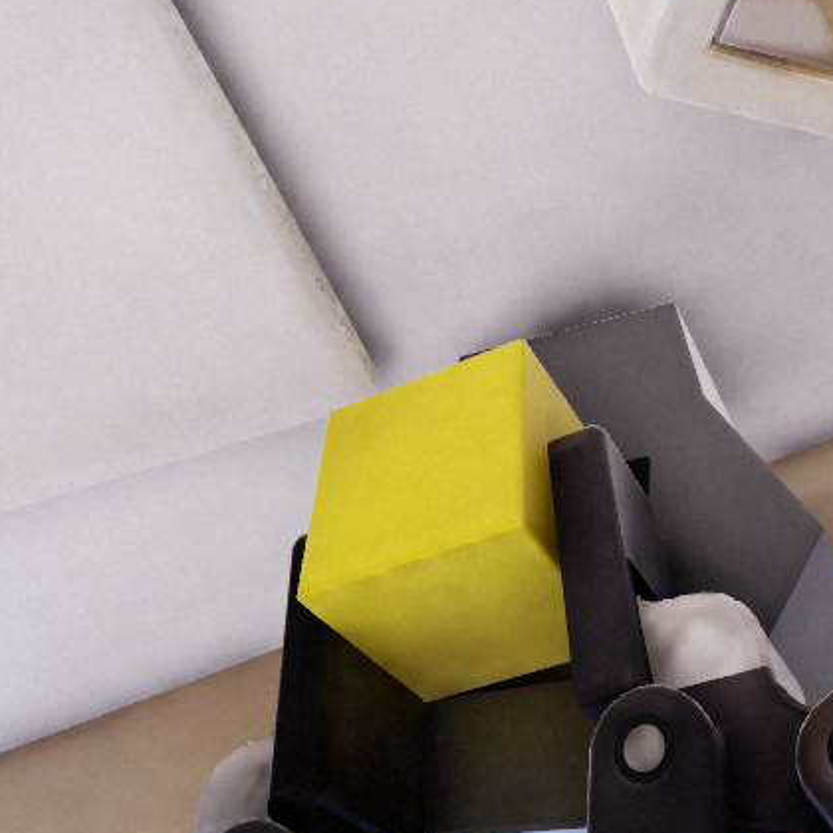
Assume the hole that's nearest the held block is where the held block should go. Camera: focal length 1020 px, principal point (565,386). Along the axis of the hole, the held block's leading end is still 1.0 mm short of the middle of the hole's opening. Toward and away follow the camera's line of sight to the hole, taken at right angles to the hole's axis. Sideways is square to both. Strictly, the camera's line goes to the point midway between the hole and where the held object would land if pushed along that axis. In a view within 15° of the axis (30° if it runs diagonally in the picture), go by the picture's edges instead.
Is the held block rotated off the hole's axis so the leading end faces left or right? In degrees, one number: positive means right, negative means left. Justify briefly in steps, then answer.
Leading end at (522,580)
20 mm back along its center line: (452,502)
If it were straight, that would be at (455,502)
The difference has a component of 2.0 px left
At about 7.96 px/mm, that's 2.0 / 7.96 = 0.3 mm
Its tail end leans asin(0.3 / 20) = 1° that way, so its leading end points right
So: 1

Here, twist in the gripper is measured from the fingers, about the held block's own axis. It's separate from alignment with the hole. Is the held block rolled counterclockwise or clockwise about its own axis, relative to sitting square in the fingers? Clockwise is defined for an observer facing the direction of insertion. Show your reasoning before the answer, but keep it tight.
Across its leading end, its midline runs from (430,607) to (619,552)
Square in the fingers, that would run from (430,614) to (618,545)
So it's rolled about 5° clockwise
So: clockwise

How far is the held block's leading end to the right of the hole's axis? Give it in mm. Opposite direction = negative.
-2.1

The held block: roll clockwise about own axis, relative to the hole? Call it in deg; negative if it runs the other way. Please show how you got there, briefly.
Across its leading end, its midline runs from (430,607) to (619,552)
Matched to the hole, that would run from (431,596) to (619,562)
So it's rolled about 7° counterclockwise
So: -7

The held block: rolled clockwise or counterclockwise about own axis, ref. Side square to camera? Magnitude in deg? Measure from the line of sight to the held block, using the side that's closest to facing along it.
34 degrees clockwise
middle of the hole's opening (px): (536,574)
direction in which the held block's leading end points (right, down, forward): [0.42, 0.62, 0.66]
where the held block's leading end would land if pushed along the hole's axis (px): (525,583)
